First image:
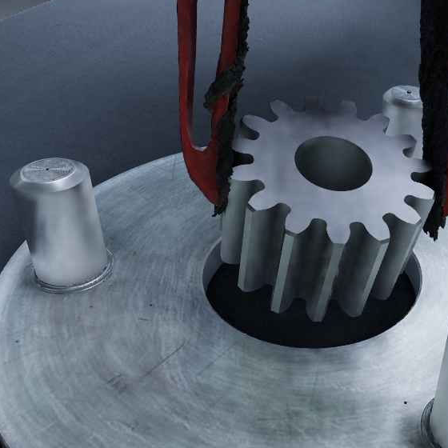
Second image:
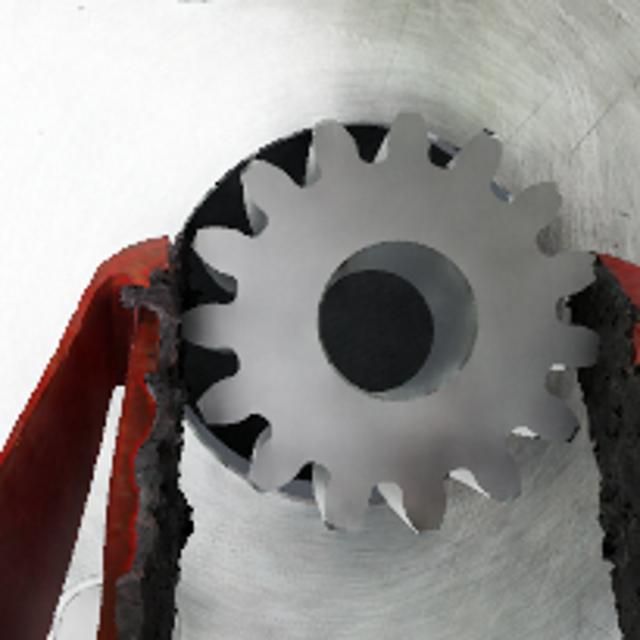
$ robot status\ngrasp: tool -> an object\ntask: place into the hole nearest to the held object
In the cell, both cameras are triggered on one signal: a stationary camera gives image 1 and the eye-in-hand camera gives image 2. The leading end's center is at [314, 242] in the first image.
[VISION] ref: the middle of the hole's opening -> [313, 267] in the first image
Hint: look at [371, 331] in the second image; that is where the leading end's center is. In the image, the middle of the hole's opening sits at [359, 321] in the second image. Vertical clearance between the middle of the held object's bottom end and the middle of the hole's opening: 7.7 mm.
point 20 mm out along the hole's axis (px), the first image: [315, 195]
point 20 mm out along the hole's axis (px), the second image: [394, 359]
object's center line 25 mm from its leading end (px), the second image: [398, 320]
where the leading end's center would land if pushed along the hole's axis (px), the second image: [359, 318]
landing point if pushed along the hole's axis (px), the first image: [313, 269]

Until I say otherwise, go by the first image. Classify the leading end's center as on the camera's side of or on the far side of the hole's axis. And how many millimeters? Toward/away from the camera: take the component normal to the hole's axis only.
0 mm

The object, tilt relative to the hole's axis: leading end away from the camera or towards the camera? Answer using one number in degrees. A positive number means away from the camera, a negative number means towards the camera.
14

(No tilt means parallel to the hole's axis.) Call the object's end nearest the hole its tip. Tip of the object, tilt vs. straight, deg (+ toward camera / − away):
-14°

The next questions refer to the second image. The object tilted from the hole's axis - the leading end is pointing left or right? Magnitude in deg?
right, 5°

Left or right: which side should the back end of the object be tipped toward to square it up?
Right
